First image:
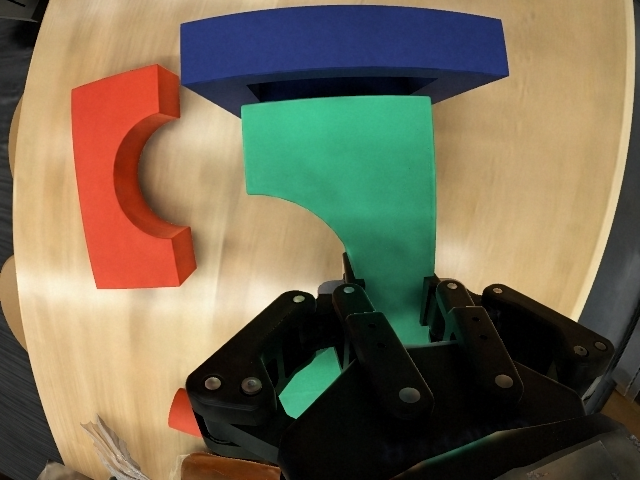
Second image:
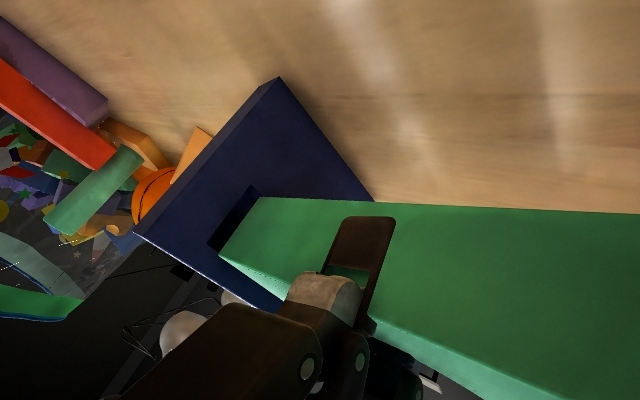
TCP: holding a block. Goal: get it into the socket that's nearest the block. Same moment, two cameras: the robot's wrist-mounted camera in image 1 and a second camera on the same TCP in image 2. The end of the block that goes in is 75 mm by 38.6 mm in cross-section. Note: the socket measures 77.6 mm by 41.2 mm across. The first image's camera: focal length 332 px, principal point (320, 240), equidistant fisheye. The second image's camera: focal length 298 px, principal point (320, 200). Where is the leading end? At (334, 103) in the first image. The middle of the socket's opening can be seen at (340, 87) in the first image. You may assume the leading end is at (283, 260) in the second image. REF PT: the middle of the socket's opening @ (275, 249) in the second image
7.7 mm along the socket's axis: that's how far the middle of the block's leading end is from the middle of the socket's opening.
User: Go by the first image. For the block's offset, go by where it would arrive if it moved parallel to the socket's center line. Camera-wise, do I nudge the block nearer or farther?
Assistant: farther

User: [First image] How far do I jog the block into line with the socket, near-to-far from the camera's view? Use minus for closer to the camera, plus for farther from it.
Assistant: +4.1 mm

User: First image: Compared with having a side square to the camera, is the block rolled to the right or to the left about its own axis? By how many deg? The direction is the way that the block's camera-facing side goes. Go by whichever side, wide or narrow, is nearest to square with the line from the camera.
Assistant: 5.4° right

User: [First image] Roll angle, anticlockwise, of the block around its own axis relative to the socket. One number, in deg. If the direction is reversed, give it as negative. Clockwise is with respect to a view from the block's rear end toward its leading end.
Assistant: -0.2

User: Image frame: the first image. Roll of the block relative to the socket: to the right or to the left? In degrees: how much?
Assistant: 0.2° right
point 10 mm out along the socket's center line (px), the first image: (341, 109)
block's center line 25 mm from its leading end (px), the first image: (337, 159)
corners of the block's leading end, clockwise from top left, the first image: (240, 102), (431, 94), (404, 108), (255, 115)
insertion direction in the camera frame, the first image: [-0.07, -0.97, -0.24]
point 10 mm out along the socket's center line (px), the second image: (284, 252)
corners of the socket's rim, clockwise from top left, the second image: (250, 183), (325, 254), (296, 307), (205, 243)
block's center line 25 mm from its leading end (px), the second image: (309, 268)
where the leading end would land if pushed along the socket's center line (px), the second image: (275, 258)
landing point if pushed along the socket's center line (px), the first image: (332, 86)

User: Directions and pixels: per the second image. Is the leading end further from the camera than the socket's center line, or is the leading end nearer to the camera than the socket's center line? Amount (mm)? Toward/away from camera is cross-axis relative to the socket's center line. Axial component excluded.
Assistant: 2.3 mm further

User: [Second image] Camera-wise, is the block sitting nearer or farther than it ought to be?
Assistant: farther
